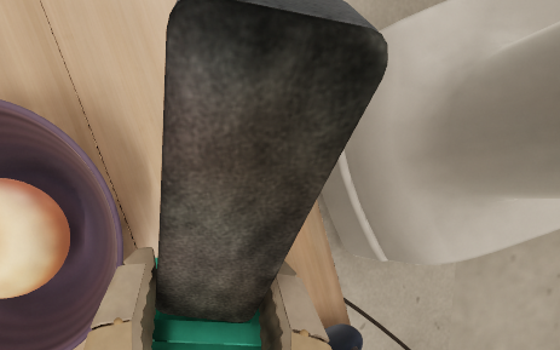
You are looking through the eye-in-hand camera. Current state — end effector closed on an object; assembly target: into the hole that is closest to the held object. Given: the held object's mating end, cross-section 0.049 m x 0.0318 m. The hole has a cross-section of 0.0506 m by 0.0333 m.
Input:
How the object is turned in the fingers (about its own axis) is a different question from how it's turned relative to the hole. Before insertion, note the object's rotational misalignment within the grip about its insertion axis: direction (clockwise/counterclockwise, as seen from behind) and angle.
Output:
Clockwise, 2°

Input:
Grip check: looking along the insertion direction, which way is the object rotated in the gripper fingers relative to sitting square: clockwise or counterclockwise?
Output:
Clockwise
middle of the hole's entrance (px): (203, 296)
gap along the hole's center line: 4.5 mm
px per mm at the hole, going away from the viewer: 1.4

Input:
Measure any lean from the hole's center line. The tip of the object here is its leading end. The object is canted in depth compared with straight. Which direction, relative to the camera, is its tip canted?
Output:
Away from the camera

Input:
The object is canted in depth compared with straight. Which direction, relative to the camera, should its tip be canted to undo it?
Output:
Toward the camera
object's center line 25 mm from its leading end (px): (211, 266)
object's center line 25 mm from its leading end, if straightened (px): (207, 258)

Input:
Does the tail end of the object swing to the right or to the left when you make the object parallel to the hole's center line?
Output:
left
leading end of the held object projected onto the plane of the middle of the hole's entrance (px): (203, 298)

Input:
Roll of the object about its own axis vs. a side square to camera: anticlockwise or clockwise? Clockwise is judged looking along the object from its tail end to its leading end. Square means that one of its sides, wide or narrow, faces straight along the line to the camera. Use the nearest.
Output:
anticlockwise

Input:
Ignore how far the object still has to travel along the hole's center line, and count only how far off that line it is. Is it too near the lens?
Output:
Yes

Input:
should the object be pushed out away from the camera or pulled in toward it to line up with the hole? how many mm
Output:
pushed out away from the camera, 1.7 mm
